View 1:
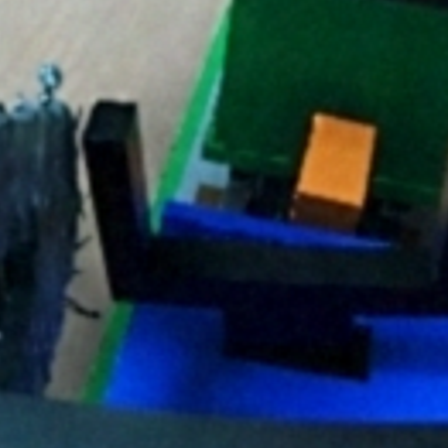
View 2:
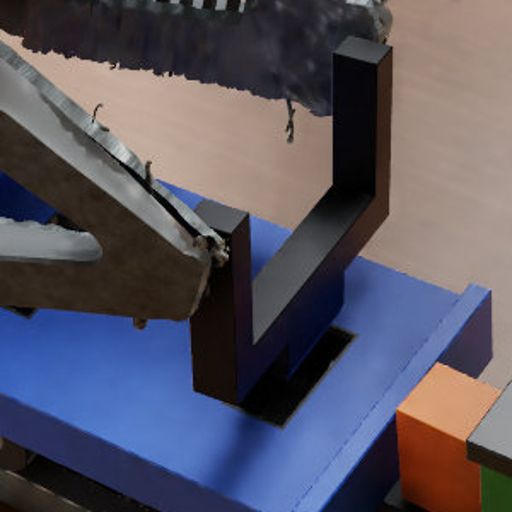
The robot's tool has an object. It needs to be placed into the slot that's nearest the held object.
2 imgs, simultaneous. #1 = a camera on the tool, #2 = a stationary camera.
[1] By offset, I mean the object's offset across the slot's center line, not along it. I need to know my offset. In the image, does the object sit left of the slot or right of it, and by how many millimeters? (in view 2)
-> Right of it, 1.2 mm
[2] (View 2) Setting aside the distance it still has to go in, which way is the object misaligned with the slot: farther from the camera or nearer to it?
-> Farther
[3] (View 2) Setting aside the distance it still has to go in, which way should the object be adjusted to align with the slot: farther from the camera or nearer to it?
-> Nearer
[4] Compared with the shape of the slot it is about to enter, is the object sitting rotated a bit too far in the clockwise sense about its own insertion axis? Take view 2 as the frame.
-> No
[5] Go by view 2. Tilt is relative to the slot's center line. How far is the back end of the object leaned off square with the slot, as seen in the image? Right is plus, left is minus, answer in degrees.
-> 4.2°
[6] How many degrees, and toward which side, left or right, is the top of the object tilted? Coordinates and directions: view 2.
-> 4.2 degrees, right
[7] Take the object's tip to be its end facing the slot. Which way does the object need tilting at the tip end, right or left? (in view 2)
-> Right
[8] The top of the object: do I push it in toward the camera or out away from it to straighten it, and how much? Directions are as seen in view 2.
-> In toward the camera, 5.9 degrees
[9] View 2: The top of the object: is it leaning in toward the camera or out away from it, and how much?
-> Out away from the camera, 5.9 degrees
